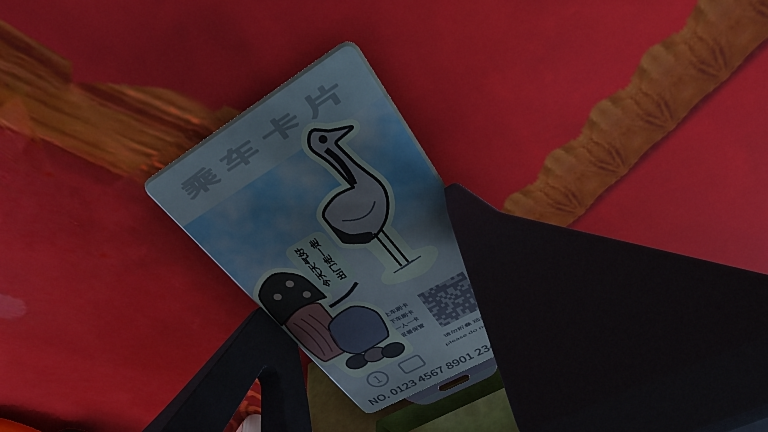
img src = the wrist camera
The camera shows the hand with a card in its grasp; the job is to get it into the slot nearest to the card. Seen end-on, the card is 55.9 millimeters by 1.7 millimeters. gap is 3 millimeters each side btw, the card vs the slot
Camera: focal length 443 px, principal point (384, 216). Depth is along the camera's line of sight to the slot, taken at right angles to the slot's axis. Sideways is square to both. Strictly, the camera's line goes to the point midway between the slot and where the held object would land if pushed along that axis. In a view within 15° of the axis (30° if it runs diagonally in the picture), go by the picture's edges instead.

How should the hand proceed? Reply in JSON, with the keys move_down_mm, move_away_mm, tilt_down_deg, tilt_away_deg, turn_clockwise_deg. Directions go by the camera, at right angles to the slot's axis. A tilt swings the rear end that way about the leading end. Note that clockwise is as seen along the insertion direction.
{"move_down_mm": -0.1, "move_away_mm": -0.1, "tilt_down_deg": 5, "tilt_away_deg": -8, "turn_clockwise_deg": 0}
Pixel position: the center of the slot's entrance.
(463, 392)
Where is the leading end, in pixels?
(459, 389)
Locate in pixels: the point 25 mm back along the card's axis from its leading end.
(416, 335)
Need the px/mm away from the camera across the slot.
3.0
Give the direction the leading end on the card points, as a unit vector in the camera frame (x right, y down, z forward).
[0.54, 0.74, 0.40]
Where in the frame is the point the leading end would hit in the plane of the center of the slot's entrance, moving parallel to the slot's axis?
(463, 392)
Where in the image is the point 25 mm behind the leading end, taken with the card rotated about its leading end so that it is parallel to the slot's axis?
(417, 347)
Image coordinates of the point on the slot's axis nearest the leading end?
(460, 389)
